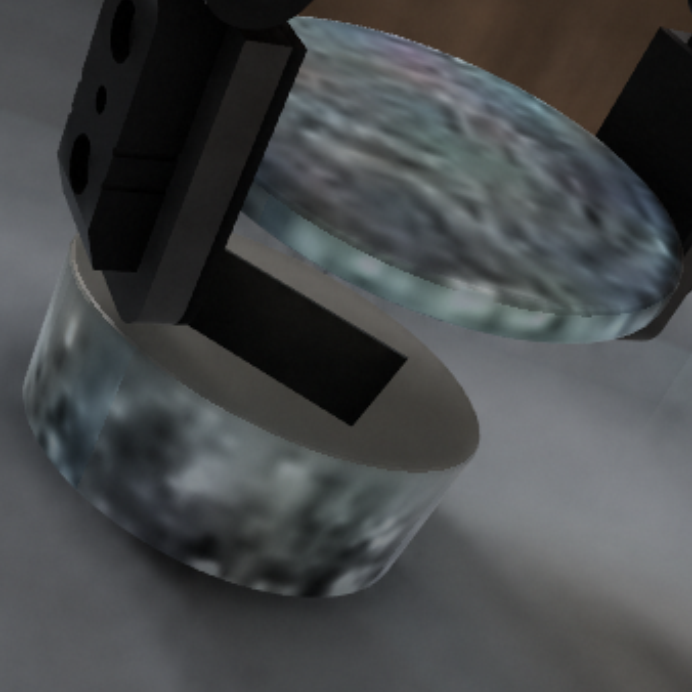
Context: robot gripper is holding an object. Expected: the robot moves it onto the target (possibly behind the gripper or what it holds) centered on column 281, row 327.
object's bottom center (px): [420, 175]
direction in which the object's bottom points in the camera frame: [-0.32, 0.80, 0.51]
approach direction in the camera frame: [-0.42, 0.85, 0.32]
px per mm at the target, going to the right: 7.5
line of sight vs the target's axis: 69 deg
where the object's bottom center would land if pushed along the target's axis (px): [318, 363]
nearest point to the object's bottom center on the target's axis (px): [377, 143]
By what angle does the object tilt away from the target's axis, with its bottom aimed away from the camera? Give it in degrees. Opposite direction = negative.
12
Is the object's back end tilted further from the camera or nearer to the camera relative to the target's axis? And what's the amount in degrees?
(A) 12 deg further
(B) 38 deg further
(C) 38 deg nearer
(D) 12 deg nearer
D
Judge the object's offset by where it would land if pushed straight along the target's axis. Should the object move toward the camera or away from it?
away
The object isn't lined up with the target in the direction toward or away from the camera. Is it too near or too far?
Too near
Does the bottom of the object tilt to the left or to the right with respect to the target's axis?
right
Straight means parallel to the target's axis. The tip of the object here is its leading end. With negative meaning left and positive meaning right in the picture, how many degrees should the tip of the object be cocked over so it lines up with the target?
-3°
